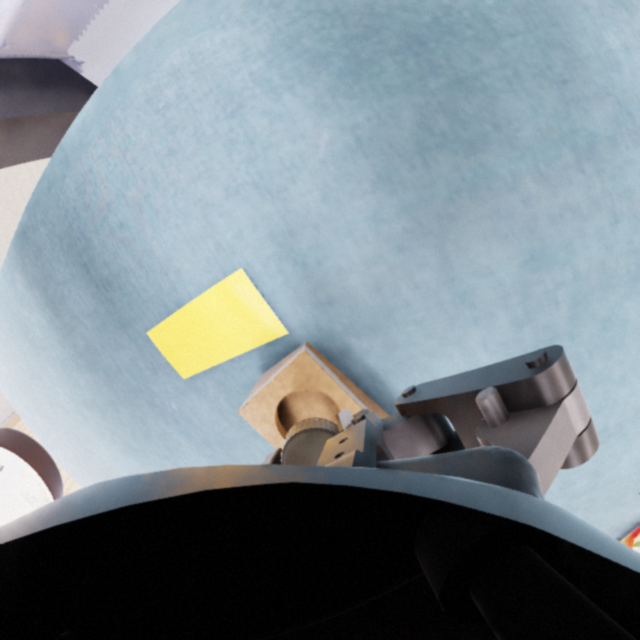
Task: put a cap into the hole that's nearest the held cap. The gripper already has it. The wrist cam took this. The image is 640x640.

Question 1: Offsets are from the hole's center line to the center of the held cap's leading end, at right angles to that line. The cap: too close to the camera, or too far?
Too far

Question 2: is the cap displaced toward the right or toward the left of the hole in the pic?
toward the right

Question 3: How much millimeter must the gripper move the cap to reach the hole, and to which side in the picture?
4 mm to the left

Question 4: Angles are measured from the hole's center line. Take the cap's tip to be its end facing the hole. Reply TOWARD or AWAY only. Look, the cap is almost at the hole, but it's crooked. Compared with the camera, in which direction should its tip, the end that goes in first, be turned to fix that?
TOWARD

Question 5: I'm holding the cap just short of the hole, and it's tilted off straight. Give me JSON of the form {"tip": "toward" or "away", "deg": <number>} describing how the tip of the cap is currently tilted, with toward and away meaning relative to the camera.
{"tip": "away", "deg": 8.8}
